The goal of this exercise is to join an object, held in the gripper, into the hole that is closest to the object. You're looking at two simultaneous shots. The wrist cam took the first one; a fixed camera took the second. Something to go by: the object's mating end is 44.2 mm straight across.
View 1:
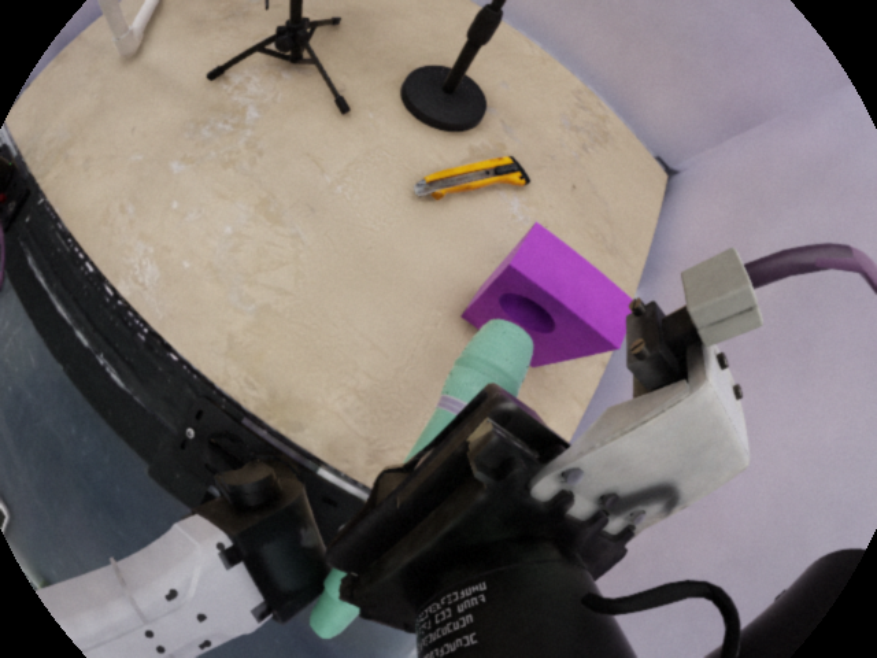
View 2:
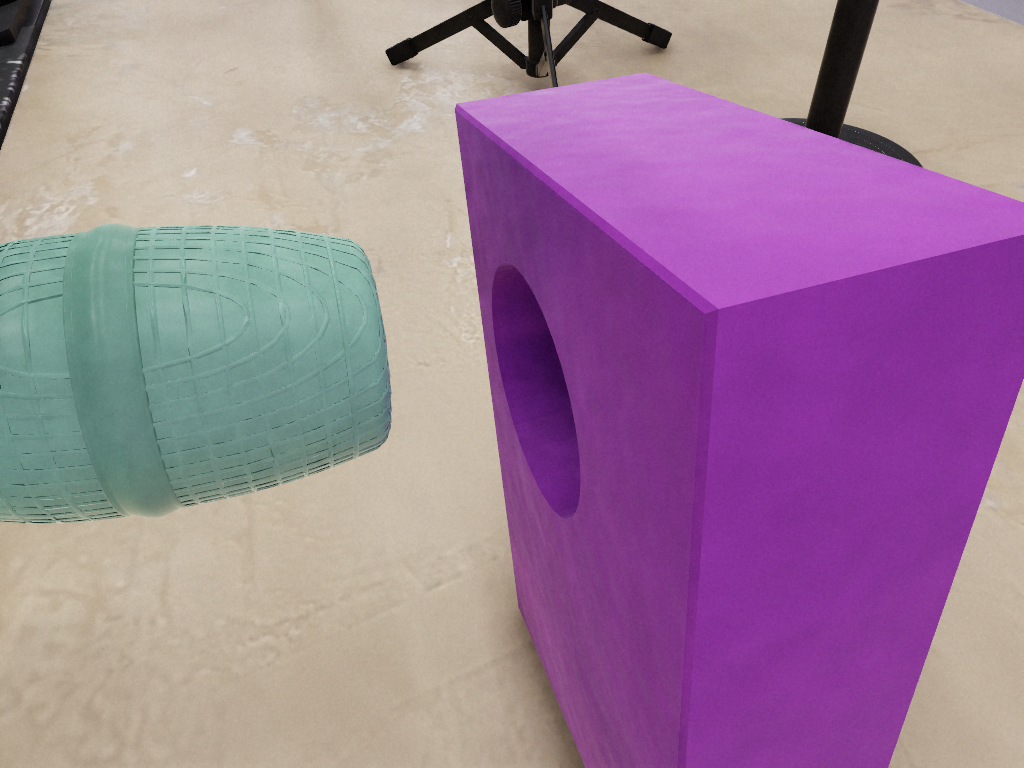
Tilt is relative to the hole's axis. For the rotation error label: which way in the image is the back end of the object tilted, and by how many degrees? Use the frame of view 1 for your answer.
Right, 2°
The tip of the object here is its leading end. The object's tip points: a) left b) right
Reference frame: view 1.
a
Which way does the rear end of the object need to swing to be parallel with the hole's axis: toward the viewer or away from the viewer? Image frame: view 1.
Away
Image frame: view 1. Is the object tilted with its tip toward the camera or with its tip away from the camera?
It's tilted 7° with its tip away from the camera.
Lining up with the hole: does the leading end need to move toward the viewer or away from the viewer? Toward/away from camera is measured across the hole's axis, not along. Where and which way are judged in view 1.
Away
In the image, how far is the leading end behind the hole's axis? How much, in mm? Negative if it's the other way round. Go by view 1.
-14.7
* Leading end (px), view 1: [511, 333]
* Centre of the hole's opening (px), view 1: [526, 314]
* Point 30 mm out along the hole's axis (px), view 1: [507, 347]
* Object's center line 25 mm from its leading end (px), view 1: [494, 363]
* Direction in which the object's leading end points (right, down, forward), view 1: [0.52, -0.78, 0.36]
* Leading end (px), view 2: [379, 343]
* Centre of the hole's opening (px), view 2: [530, 391]
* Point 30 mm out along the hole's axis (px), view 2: [369, 432]
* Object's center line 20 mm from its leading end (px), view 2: [258, 357]
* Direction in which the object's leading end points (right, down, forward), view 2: [0.95, -0.14, 0.28]
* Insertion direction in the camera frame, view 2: [0.95, -0.24, 0.21]
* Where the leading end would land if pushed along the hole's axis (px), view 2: [514, 311]
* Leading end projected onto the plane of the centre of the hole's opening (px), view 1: [528, 304]
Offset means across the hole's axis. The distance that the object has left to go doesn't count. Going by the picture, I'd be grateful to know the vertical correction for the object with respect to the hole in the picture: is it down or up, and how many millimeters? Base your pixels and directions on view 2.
Down, 14.7 mm
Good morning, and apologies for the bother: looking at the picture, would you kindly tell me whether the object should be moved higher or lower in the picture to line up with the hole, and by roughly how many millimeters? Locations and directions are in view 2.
Lower, by 14.7 mm
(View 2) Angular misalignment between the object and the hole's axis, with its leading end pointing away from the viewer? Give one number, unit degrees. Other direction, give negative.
4
